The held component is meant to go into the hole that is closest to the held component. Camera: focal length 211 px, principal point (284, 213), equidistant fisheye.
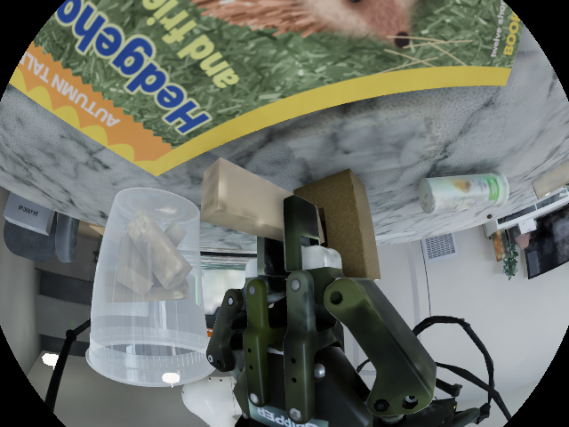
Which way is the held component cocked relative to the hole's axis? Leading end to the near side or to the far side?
near side

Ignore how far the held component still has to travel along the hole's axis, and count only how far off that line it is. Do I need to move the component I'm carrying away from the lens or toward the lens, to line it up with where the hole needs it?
I need to move it toward the lens.

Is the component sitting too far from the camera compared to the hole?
Yes

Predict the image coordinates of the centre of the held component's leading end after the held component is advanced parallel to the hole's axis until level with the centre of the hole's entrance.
(313, 227)

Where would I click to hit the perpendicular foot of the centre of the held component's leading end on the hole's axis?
(314, 228)

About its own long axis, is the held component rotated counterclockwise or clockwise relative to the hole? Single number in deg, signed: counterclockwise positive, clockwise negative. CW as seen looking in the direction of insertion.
7

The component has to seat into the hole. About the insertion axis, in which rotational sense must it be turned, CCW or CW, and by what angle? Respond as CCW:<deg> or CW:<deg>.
CW:7

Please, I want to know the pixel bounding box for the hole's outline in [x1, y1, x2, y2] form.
[303, 206, 328, 250]

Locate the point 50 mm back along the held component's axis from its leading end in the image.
(254, 205)

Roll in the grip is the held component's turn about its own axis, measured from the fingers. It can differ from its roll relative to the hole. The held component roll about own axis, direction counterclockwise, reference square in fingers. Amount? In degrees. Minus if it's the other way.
6

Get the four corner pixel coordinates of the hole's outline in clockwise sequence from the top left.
(303, 212), (323, 206), (328, 246), (306, 250)

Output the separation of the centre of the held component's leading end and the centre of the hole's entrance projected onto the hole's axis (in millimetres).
1.5 mm

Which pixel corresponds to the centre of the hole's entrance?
(315, 228)

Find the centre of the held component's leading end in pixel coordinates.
(312, 227)

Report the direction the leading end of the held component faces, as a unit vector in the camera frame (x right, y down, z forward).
[0.65, 0.26, 0.72]

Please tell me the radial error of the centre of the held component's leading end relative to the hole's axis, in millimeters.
1.7 mm
